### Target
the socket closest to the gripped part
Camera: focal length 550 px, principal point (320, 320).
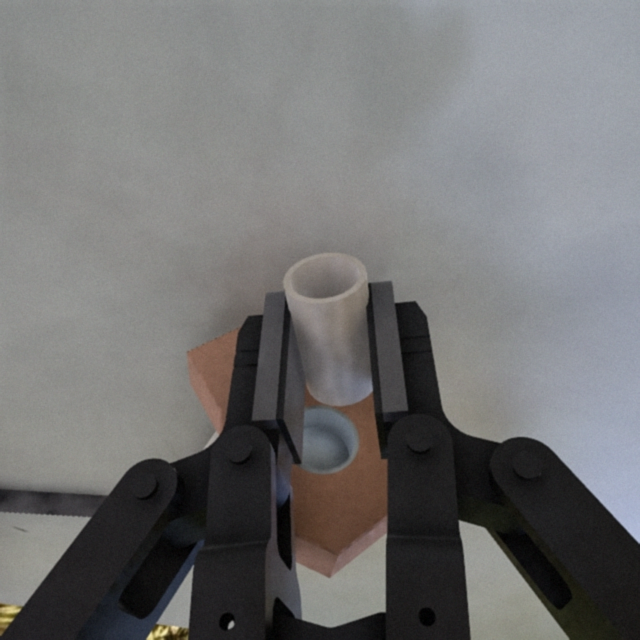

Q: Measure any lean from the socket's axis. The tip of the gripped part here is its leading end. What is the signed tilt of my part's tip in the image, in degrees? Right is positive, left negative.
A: 15.7°
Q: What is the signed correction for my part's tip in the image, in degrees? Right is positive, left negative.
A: -15.7°
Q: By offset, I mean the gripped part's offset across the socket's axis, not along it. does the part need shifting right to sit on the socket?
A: no
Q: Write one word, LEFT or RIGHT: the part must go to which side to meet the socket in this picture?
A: LEFT
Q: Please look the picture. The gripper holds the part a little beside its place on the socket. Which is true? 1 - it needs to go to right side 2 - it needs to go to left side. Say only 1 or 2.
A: 2
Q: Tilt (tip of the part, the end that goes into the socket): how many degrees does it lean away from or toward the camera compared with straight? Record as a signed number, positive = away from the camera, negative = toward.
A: -4.5°
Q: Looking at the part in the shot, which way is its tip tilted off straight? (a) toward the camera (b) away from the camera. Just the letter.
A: a
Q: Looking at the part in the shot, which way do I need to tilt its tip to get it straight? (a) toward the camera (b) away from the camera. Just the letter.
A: b
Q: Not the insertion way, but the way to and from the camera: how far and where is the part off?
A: 4 mm too far from the camera
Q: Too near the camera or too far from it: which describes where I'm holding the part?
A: Too far from it.
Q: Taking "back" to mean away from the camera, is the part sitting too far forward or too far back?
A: too far back
